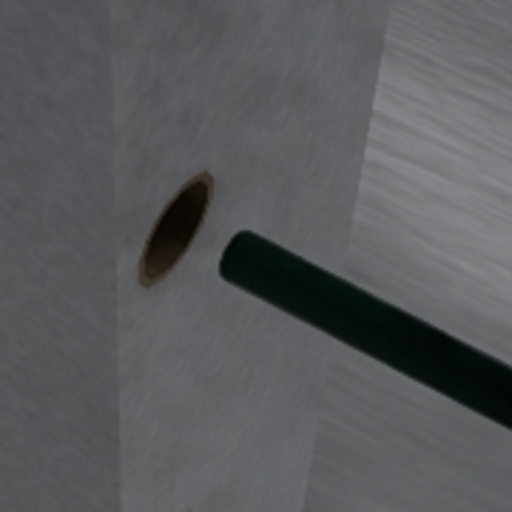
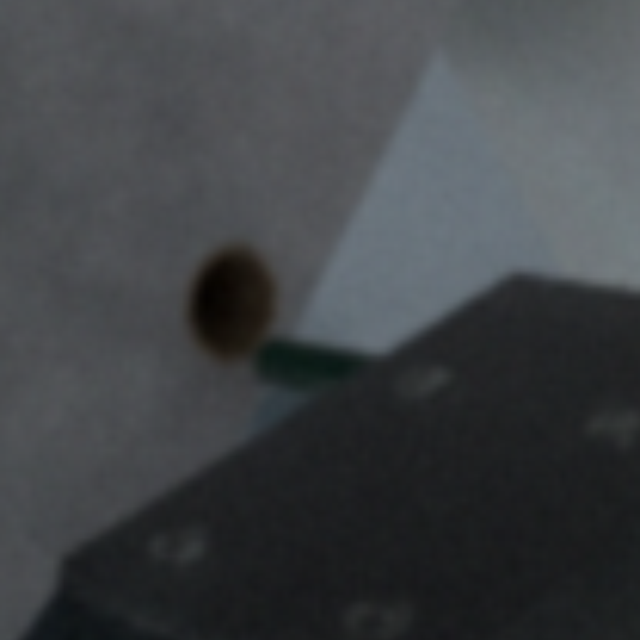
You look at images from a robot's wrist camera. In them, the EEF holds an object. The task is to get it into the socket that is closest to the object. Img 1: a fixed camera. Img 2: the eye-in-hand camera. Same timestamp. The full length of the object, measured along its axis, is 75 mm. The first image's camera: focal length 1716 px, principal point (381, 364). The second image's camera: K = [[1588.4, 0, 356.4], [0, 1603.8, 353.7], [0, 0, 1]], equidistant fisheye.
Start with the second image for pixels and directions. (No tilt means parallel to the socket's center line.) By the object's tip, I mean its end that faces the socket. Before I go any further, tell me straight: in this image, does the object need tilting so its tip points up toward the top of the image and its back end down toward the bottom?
Yes

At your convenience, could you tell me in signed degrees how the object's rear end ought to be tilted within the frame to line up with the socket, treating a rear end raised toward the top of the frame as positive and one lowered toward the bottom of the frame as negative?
-4°

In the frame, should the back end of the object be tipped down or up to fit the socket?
down

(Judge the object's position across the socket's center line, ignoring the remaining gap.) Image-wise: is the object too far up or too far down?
Too far down

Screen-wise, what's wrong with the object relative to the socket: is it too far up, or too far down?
It's too far down on the screen.

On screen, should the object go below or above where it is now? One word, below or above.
above
